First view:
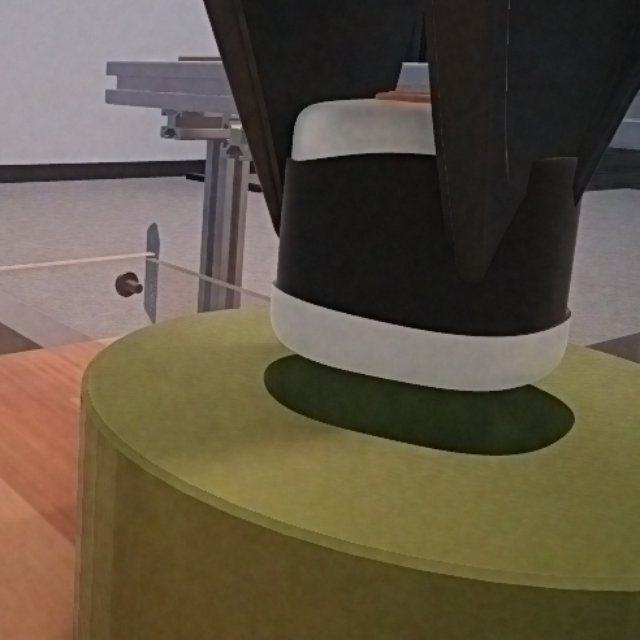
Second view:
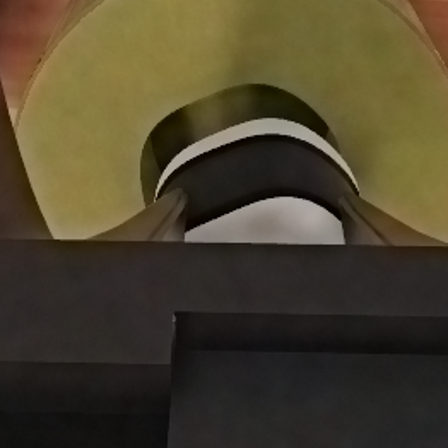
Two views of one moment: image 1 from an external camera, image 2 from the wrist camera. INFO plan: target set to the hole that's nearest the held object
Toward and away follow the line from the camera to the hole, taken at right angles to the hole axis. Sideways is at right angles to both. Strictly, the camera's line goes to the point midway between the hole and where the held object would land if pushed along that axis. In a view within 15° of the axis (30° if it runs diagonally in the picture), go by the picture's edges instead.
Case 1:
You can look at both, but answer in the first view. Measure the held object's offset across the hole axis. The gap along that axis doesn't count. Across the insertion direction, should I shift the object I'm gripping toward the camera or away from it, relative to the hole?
I should shift it toward the camera.
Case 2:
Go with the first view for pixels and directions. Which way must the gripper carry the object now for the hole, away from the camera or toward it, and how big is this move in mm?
Toward the camera, 3.6 mm.
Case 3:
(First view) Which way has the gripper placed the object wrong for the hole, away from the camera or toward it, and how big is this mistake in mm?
Away from the camera, 3.6 mm.
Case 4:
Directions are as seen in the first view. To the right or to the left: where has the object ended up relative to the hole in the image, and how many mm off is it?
To the left, 0.9 mm
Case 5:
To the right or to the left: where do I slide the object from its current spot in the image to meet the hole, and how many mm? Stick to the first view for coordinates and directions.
To the right, 0.9 mm
